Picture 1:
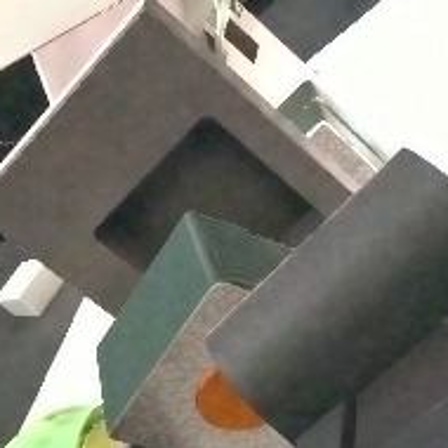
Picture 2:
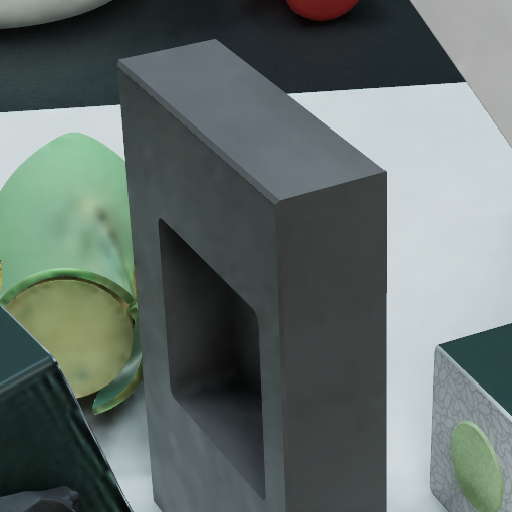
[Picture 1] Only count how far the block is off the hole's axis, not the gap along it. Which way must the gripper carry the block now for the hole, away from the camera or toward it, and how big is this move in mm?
Toward the camera, 5 mm.

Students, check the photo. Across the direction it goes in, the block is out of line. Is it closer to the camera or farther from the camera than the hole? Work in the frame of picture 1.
Farther

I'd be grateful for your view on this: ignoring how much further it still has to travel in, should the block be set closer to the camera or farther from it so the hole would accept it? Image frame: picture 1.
closer

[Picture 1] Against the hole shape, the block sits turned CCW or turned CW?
CCW

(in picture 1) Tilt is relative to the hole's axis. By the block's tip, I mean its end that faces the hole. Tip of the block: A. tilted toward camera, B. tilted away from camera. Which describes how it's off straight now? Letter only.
A

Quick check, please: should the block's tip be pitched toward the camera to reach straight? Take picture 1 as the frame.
No

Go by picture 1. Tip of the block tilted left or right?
Left

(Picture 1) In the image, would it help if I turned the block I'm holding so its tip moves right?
Yes
